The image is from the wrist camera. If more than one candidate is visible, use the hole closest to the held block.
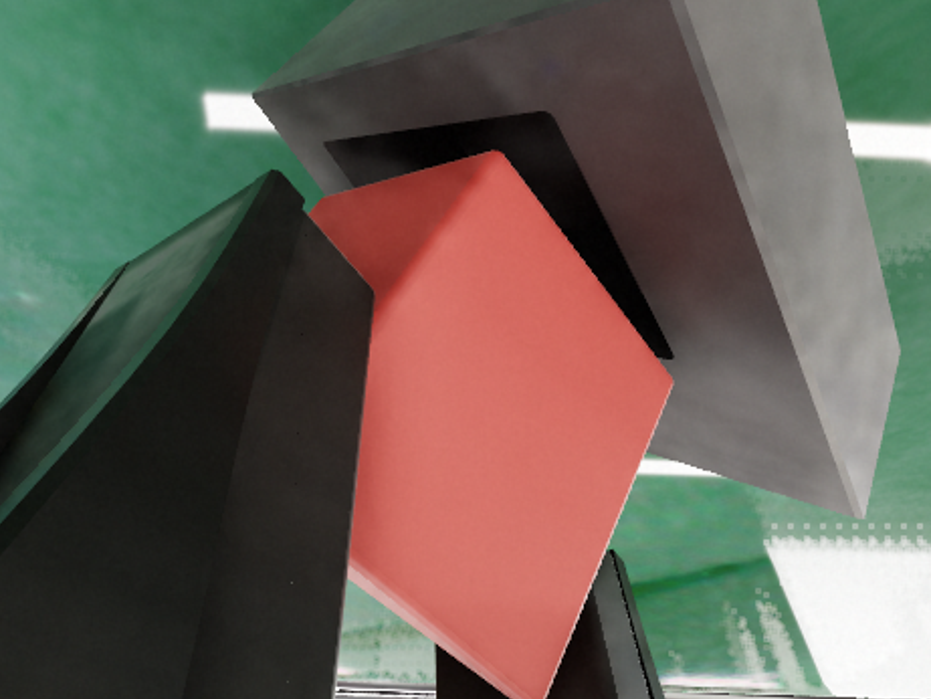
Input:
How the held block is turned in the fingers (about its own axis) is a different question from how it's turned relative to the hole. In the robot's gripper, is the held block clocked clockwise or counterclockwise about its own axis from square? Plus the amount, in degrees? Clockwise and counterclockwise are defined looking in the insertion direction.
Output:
counterclockwise, 5°
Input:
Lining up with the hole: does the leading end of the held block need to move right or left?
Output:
left
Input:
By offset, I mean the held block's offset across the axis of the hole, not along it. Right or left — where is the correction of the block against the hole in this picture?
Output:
Left
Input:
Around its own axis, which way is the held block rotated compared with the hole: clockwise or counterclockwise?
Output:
counterclockwise
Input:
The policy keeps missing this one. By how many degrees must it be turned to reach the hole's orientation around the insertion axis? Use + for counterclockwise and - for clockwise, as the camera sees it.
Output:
-9°
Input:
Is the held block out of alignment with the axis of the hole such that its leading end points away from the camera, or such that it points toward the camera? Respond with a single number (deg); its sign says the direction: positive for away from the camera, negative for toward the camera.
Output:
0
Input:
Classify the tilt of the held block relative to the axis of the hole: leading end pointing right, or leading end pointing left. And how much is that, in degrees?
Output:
left, 1°
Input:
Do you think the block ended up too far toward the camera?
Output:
No
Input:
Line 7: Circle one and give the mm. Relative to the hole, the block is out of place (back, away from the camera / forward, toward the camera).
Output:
Back, away from the camera, 2 mm
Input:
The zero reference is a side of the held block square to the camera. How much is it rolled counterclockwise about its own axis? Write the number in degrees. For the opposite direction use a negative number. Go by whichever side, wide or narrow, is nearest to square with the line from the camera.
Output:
-33
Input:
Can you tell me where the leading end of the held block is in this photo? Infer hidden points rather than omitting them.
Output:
x=480, y=277
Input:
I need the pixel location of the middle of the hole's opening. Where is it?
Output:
x=485, y=243
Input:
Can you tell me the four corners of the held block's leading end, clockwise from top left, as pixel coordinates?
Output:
x=322, y=195, x=501, y=144, x=678, y=381, x=468, y=355
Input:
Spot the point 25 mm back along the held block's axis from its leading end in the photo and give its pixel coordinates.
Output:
x=368, y=451
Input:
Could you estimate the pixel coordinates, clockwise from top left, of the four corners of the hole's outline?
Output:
x=321, y=141, x=550, y=109, x=676, y=361, x=449, y=318
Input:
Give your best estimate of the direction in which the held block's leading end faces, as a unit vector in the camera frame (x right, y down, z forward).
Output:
[0.55, -0.69, 0.47]
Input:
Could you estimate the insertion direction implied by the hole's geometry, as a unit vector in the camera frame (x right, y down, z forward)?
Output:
[0.56, -0.69, 0.47]
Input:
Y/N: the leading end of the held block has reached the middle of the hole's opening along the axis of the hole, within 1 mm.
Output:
no
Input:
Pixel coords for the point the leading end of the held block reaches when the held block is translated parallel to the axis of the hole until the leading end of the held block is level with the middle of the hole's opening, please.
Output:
x=494, y=256
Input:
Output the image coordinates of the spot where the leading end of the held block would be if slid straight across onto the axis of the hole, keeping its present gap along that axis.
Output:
x=471, y=264
